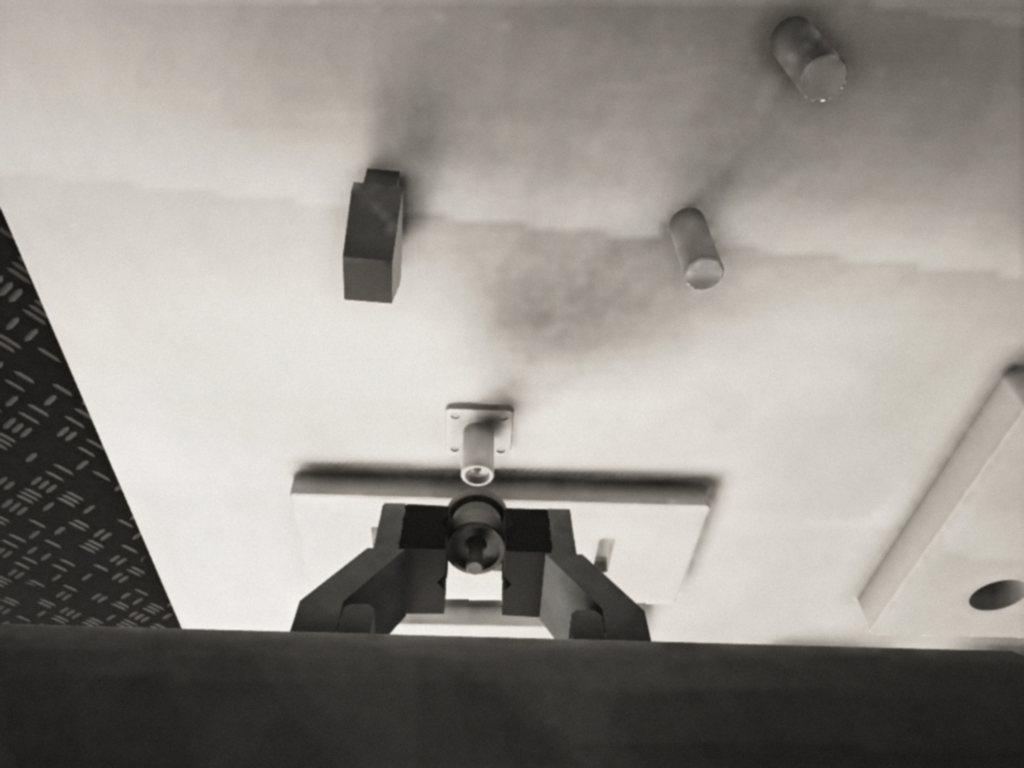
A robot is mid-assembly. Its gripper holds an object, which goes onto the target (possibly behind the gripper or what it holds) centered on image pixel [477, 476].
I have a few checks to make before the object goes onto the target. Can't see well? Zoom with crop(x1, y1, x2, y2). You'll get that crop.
crop(320, 400, 590, 670)
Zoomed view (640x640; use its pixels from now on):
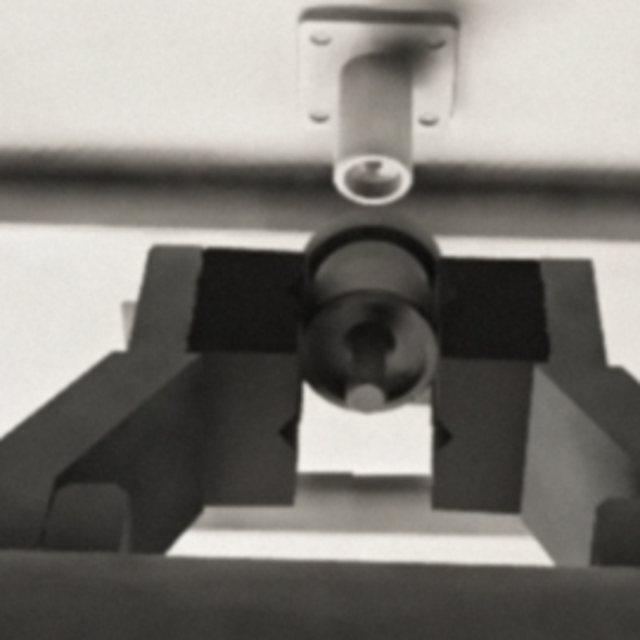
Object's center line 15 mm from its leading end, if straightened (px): [368, 399]
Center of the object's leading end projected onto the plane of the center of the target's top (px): [374, 170]
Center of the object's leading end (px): [372, 271]
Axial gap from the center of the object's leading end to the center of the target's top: 13.2 mm
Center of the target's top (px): [373, 180]
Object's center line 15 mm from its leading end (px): [368, 354]
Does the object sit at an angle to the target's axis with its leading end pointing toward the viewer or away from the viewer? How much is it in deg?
22° away
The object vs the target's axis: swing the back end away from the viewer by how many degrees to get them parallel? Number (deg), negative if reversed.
22
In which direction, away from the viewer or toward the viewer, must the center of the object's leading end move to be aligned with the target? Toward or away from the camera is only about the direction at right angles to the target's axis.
Away
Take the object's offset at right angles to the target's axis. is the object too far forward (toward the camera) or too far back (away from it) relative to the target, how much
too far forward, 1.5 mm
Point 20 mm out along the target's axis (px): [368, 336]
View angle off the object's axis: 30°
